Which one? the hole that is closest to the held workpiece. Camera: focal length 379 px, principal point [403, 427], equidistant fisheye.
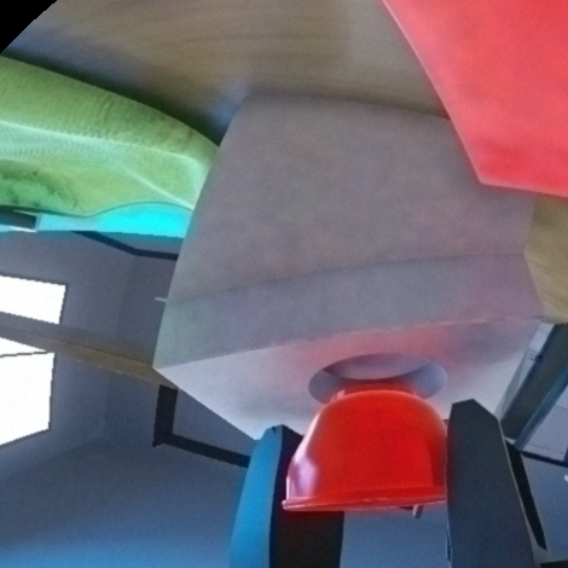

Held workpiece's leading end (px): [373, 399]
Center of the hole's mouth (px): [378, 386]
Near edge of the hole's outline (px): [376, 353]
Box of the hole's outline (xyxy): [308, 353, 446, 410]
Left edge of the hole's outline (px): [309, 392]
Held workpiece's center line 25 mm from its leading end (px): [380, 497]
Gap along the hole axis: 6.4 mm
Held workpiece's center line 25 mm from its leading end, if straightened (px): [381, 496]
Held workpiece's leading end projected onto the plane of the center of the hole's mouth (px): [371, 376]
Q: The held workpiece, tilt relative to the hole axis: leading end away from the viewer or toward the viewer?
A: Toward
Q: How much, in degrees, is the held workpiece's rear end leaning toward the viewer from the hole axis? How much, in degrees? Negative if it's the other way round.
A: -3
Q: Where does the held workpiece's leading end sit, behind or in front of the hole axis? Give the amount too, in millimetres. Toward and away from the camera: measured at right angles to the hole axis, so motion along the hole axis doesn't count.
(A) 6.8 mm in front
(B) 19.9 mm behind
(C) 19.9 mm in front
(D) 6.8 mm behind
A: A
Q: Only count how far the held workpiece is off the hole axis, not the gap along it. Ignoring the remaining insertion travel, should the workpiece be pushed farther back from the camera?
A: Yes.
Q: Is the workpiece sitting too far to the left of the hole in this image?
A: Yes
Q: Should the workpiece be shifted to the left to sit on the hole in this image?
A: No
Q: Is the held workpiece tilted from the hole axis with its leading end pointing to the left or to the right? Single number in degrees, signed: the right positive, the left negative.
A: 1
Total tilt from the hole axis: 3 deg
